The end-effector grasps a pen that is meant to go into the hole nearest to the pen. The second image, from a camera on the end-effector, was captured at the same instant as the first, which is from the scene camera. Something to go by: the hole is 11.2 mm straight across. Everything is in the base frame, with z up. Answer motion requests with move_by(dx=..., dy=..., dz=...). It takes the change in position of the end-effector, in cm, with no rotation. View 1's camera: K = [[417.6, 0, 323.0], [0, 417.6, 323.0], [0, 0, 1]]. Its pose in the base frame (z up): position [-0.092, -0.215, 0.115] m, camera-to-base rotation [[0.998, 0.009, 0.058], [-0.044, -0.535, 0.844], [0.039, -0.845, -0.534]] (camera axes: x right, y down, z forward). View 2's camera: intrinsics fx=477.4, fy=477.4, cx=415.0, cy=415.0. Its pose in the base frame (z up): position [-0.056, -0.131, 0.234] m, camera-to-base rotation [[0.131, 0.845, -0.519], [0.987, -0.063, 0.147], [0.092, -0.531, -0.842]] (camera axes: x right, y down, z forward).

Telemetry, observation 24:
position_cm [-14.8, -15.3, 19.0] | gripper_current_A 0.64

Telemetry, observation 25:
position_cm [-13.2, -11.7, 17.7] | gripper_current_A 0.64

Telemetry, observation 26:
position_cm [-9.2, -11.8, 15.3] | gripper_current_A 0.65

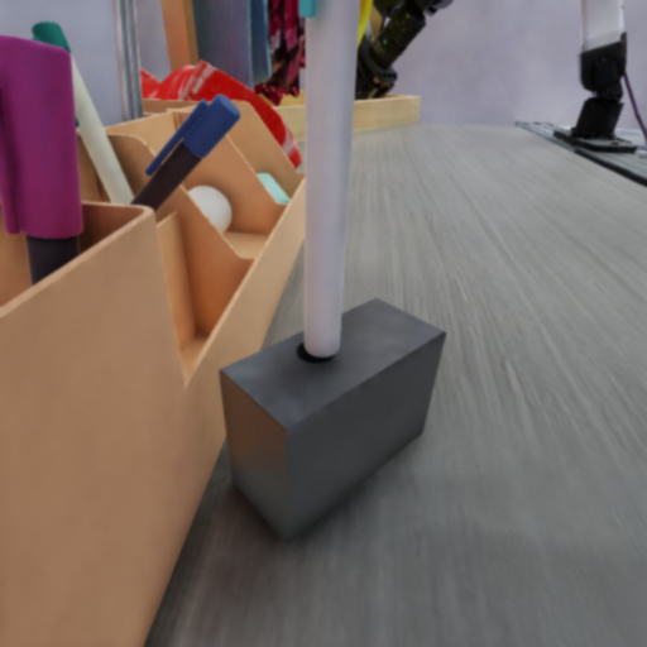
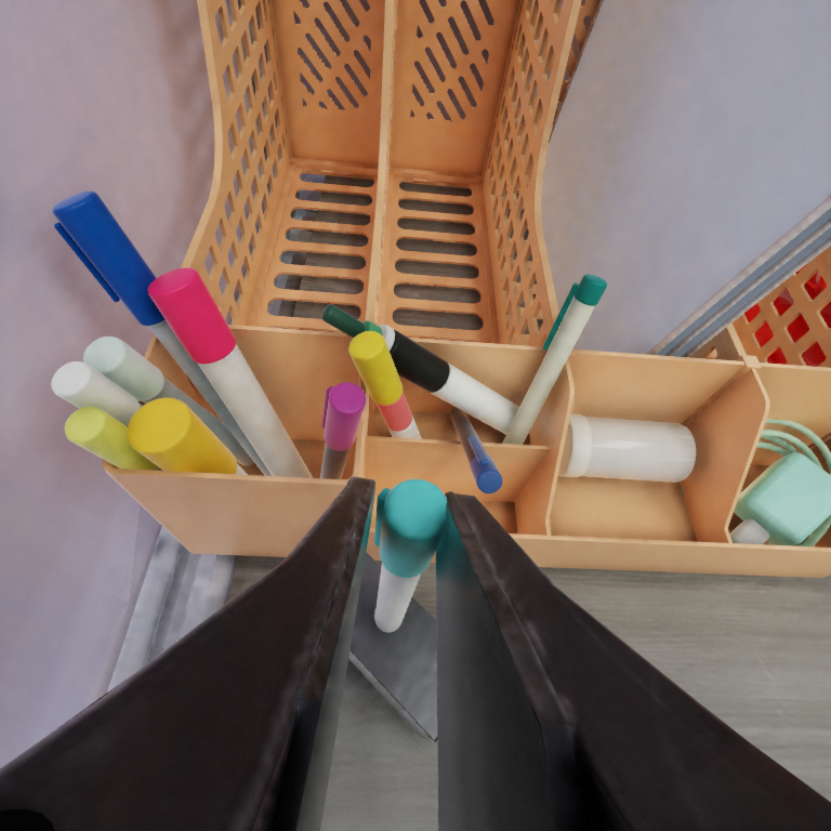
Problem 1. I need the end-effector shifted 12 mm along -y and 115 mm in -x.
move_by(dx=-11.5, dy=-1.2, dz=0.0)

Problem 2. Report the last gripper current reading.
0.65 A

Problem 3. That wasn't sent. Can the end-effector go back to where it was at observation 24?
move_by(dx=-5.6, dy=-3.5, dz=3.7)
